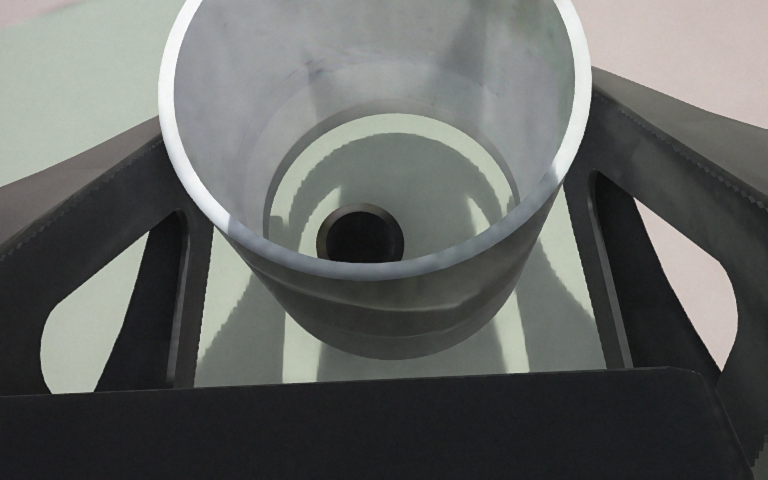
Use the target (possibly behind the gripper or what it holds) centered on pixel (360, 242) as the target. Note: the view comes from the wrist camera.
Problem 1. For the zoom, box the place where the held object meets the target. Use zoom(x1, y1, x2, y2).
zoom(200, 0, 620, 420)
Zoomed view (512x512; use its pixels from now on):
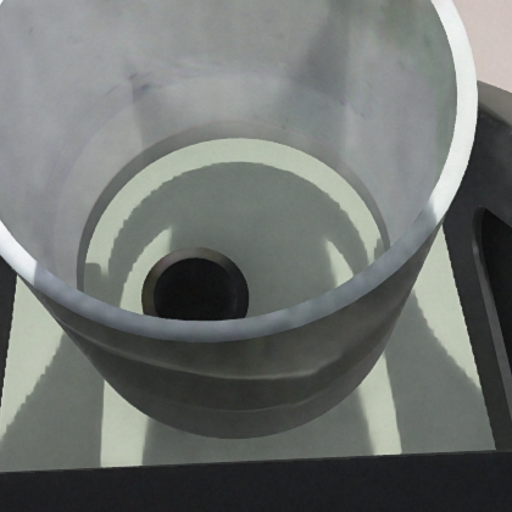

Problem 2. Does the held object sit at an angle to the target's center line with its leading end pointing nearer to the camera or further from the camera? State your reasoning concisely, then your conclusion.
Leading end at (234, 275)
50 mm back along its center line: (214, 125)
If it were straight, that would be at (259, 117)
The difference has a component of 10.7 px nearer to the camera
At about 7.93 px/mm, that's 10.7 / 7.93 = 1.3 mm
Its tail end leans asin(1.3 / 50) = 1° that way, so its leading end points further from the camera
=> further

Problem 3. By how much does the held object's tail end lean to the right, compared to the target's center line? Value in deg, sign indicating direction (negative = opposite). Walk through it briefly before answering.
Leading end at (234, 275)
50 mm back along its center line: (214, 125)
If it were straight, that would be at (259, 117)
The difference has a component of 44.0 px to the left
At about 9.02 px/mm, that's 44.0 / 9.02 = 4.9 mm
Its tail end leans asin(4.9 / 50) = 6° that way, so its leading end points to the right
=> -6

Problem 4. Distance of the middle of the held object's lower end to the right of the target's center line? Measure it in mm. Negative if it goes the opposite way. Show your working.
Leading end at (234, 275), target at (195, 295)
Gap along the axis ≈ 3.4 mm
Pushed straight on, it lands at (233, 281)
Its miss has a component of 36.6 px to the right
Scale that way ≈ 5.98 px/mm
Offset = 36.6 / 5.98 = 6.1 mm
=> 6.1

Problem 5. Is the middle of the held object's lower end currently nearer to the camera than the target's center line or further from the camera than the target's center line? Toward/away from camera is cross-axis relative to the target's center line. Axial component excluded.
further

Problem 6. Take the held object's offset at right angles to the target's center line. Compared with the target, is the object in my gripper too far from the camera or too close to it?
It's too far from the camera.

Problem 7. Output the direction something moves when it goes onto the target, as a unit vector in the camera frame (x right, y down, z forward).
[-0.04, 0.33, 0.94]

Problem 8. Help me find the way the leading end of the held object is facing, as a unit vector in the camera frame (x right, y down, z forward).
[0.06, 0.31, 0.95]

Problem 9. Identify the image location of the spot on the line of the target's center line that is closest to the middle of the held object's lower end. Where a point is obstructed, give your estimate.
(195, 289)
